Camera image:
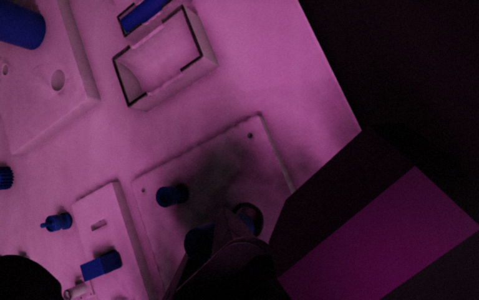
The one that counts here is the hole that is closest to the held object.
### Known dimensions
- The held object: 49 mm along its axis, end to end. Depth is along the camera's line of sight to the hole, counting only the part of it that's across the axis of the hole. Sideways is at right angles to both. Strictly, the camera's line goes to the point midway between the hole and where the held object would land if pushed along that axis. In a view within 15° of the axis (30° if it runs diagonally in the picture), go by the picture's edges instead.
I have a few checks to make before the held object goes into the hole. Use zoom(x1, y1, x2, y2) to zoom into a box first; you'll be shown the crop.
zoom(190, 190, 300, 300)
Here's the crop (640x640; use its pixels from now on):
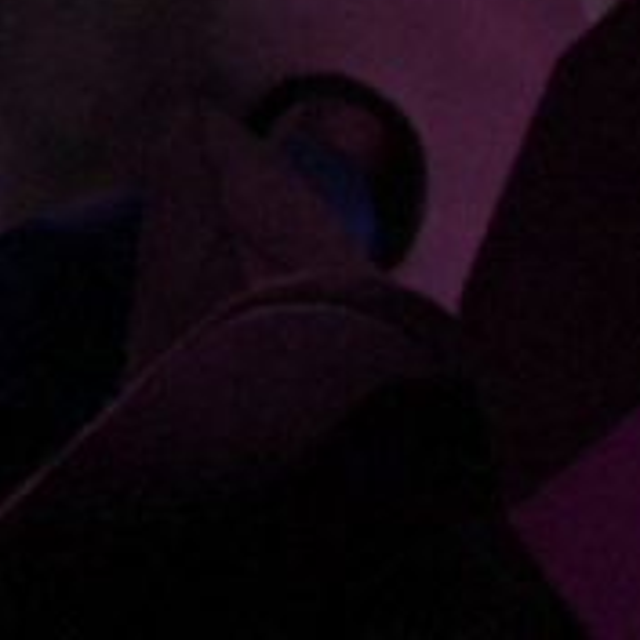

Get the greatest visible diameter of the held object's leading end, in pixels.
159

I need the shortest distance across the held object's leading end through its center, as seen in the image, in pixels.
138

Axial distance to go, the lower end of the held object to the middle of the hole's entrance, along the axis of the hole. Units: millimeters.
2 mm

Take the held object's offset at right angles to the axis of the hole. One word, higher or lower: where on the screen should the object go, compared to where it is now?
higher

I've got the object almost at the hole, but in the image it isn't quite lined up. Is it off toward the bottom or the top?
bottom

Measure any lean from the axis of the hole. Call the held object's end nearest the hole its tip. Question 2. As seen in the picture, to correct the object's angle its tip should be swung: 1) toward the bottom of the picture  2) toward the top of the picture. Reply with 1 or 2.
2

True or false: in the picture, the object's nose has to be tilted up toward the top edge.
True

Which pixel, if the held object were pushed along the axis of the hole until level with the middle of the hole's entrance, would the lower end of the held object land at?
(312, 207)

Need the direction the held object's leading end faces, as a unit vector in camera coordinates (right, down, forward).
[0.43, 0.04, 0.90]

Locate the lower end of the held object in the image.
(305, 211)

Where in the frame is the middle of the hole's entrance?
(329, 180)

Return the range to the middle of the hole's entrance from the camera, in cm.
19.5 cm

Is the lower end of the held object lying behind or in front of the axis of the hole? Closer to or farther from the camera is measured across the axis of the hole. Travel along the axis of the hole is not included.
Behind
